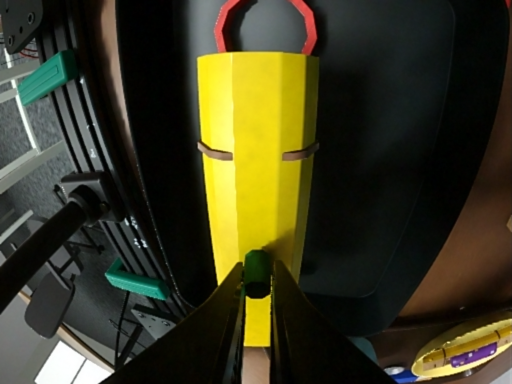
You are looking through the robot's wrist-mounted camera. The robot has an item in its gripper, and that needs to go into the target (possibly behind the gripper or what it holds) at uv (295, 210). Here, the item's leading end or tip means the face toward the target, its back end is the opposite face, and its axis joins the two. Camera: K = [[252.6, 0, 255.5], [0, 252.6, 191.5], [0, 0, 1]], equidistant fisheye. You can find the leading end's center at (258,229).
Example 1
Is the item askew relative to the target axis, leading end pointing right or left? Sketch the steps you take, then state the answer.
Leading end at (258,229)
30 mm back along its center line: (257,276)
If it were straight, that would be at (240,279)
The difference has a component of 15.2 px right
At about 2.66 px/mm, that's 15.2 / 2.66 = 5.7 mm
Its back end leans asin(5.7 / 30) = 11° that way, so its leading end points left
Answer: left
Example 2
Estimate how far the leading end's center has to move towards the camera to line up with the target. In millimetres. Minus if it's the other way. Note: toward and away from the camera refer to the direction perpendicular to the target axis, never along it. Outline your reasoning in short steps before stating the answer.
Leading end at (258,229), target at (295,210)
Gap along the axis ≈ 18.3 mm
Pushed straight in, it lands at (266,207)
Its miss has a component of 4.5 px away from the camera
Scale that way ≈ 1.55 px/mm
Offset = 4.5 / 1.55 = 2.9 mm
Answer: 2.9
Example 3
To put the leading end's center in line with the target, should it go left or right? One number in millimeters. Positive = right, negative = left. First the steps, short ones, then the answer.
Leading end at (258,229), target at (295,210)
Gap along the axis ≈ 18.3 mm
Pushed straight in, it lands at (266,207)
Its miss has a component of 29.1 px left
Scale that way ≈ 1.93 px/mm
Offset = 29.1 / 1.93 = 15.1 mm
Answer: 15.1
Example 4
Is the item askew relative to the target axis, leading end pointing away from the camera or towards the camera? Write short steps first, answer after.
If it were straight, the item would be seen about 43° from end-on
It's seen about 36° from end-on
Its back end leans 43 - 36 = 7° towards the camera, so its leading end points away from the camera
Answer: away
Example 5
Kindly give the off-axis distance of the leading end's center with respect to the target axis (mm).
15.3 mm
